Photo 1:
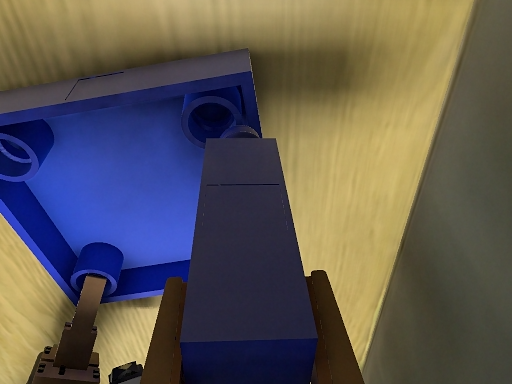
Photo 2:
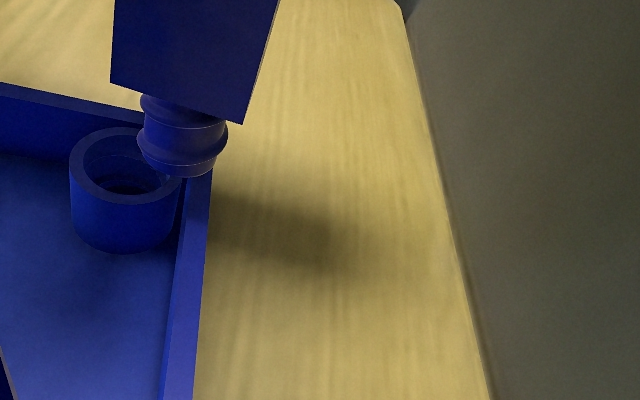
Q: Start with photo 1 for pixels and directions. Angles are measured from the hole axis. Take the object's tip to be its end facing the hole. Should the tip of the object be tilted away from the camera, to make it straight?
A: No
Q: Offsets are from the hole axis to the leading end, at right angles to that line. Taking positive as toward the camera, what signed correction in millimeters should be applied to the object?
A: +2.9 mm
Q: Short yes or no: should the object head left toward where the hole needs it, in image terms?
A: Yes
